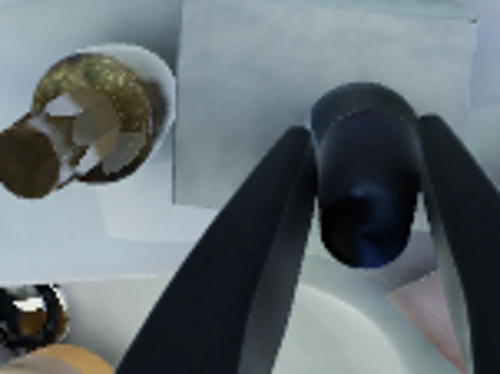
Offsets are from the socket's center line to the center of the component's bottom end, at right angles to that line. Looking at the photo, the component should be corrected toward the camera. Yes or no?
Yes
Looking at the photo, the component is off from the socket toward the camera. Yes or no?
No
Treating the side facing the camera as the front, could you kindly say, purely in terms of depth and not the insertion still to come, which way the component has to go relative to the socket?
Toward the front
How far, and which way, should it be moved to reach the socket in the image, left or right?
2 mm left
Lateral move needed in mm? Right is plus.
-2 mm
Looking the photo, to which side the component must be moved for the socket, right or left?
Left
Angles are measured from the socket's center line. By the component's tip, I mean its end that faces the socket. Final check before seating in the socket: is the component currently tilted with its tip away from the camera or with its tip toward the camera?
It is tilted with its tip 7° toward the camera.
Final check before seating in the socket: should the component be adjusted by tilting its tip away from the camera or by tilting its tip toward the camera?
It should be adjusted by tilting its tip 7° away from the camera.
